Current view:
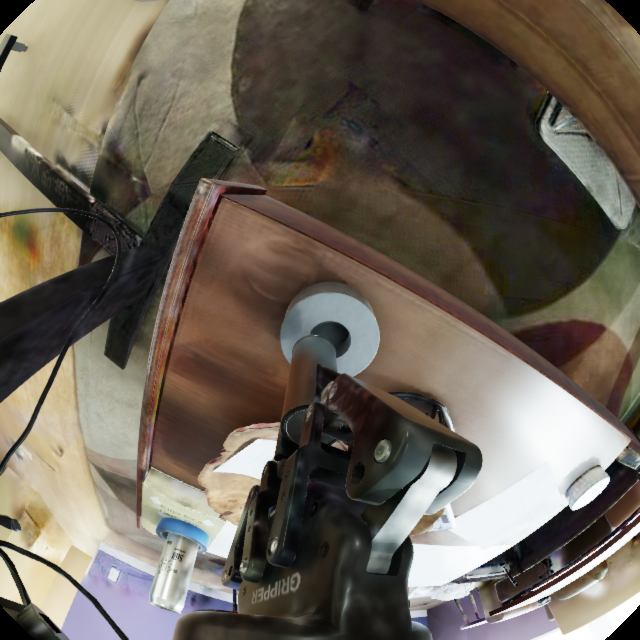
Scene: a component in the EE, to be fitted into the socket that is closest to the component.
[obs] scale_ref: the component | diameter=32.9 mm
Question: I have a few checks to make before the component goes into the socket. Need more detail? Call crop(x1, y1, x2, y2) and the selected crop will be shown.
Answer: crop(230, 280, 360, 410)
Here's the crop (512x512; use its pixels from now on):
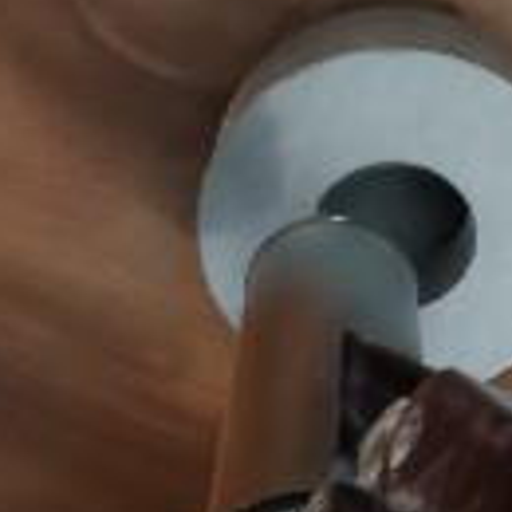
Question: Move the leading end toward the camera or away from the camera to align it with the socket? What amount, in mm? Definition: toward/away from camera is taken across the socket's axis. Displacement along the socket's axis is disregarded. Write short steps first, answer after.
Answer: Leading end at (331, 292), socket at (392, 239)
Gap along the axis ≈ 16.6 mm
Pushed straight in, it lands at (335, 251)
Its miss has a component of 14.8 px away from the camera
Scale that way ≈ 4.43 px/mm
Offset = 14.8 / 4.43 = 3.3 mm
=> Toward, 3.3 mm
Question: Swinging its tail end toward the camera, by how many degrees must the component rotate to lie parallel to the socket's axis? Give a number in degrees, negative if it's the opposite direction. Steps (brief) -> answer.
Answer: Leading end at (331, 292)
20 mm back along its center line: (329, 348)
If it were straight, that would be at (326, 350)
The difference has a component of 2.0 px toward the camera
At about 4.85 px/mm, that's 2.0 / 4.85 = 0.4 mm
Its tail end leans asin(0.4 / 20) = 1° that way, so its leading end points away from the camera
=> -1
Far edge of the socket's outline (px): (388, 311)
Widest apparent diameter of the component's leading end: 175 px
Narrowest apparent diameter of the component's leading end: 152 px
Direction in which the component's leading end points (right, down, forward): [0.00, -0.38, 0.93]
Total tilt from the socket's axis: 2°
